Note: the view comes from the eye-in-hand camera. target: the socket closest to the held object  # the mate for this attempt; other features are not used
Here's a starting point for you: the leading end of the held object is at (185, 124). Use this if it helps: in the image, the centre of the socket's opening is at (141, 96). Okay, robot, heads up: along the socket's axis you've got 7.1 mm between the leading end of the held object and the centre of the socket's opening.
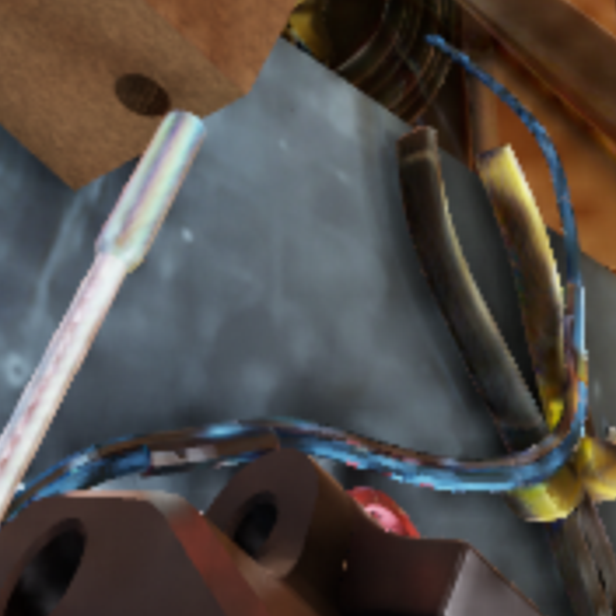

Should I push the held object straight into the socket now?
Not yet. Move the held object 10 mm to the left and 8 mm further from the camera. Then slide it straight in.
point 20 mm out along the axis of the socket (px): (99, 166)
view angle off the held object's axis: 53 degrees
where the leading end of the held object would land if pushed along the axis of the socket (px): (199, 99)
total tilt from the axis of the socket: 0 degrees
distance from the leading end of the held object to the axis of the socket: 13 mm
